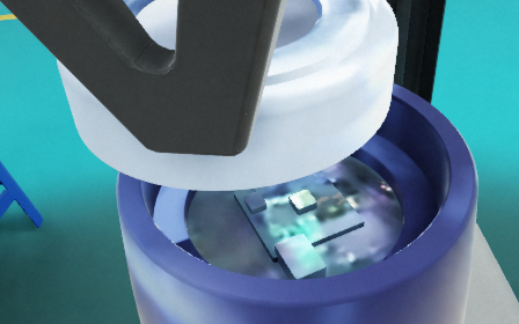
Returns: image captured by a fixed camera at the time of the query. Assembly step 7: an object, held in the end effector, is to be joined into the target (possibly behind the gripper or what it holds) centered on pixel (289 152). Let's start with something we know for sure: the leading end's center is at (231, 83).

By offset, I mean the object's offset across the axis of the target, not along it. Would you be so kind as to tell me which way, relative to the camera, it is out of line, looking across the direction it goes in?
Away from the camera
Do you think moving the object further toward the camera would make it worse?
No
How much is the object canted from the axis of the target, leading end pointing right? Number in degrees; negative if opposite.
-2
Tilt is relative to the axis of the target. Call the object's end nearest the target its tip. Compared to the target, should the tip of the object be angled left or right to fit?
Right.
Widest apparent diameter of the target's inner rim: 310 px
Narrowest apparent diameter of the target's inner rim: 201 px
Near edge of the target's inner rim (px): (307, 278)
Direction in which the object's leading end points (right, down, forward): [0.07, 0.82, 0.58]
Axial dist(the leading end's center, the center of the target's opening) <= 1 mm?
No
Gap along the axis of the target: 16.1 mm
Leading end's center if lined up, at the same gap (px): (286, 87)
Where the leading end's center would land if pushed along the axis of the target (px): (238, 147)
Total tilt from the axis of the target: 2°
